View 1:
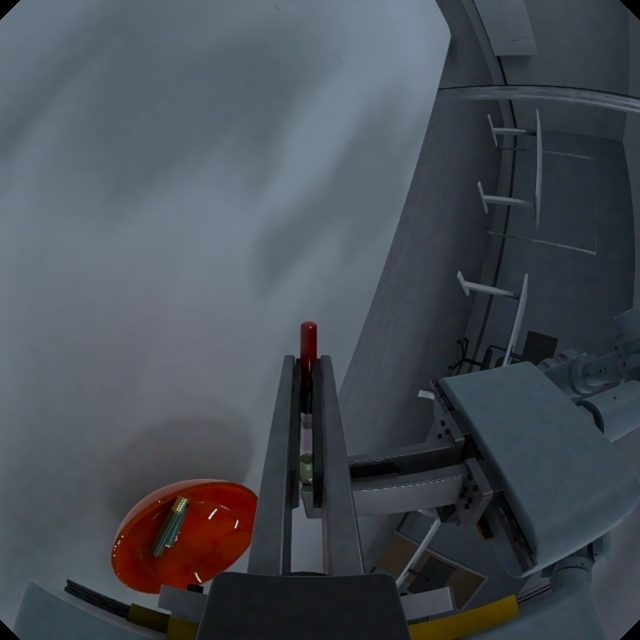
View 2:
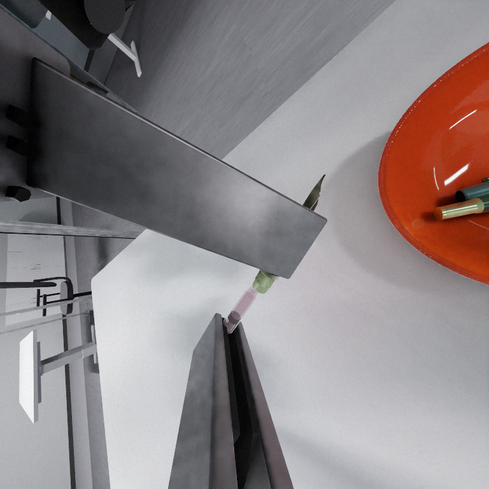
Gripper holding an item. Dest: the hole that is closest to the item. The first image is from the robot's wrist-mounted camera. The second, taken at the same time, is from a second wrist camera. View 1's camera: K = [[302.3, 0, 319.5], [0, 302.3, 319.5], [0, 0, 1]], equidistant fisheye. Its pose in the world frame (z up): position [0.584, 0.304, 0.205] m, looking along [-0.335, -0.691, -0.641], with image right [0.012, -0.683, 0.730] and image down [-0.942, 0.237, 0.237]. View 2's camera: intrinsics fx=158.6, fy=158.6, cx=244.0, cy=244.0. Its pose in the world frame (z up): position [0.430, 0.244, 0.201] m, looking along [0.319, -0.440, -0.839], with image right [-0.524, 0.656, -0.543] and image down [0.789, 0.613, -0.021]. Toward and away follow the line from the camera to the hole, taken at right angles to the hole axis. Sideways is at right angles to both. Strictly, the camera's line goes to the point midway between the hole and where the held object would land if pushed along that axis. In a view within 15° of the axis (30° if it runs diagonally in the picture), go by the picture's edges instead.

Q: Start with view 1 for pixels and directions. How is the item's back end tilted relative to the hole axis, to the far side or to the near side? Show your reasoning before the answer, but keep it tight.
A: If it were straight, the item would be seen about 42° from end-on
It's seen about 41° from end-on
Its back end leans 42 - 41 = 1° to the near side, so its leading end points to the far side
So: Near side
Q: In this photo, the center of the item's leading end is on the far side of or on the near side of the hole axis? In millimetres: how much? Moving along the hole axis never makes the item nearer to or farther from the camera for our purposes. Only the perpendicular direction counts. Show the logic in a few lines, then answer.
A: View 1: leading end at (308, 451), hole at (307, 458)
View 2: leading end at (254, 289), hole at (259, 288)
Let g be the gap along the axis, d the offset away from view 1's camera, and s the offset to the right in view 1
s ≈ 1.1 mm
In view 1 it looks 3.4 mm out along the axis: 0.65 g + 0.76 d = 3.4
In view 2 it looks 1.8 mm out along the axis: 0.89 g - 0.42 d + 0.18 s = 1.8
Solving: g = 2.8 mm, d = 2.1 mm
So: Far side, 2.1 mm
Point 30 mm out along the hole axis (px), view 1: (300, 415)
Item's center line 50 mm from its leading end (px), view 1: (308, 370)
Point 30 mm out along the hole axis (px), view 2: (234, 328)
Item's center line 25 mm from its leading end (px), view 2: (231, 321)
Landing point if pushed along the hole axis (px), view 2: (256, 285)
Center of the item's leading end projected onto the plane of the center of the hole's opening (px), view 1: (308, 455)
